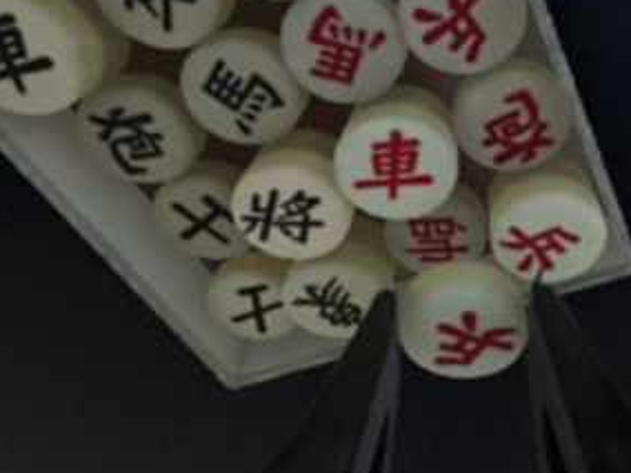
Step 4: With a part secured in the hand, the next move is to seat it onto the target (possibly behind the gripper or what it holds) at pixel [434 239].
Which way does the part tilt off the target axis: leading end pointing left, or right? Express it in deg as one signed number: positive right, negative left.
1
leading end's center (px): (463, 301)
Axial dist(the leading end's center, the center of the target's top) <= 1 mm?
no
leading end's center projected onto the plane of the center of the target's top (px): (463, 240)
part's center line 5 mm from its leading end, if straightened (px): (463, 321)
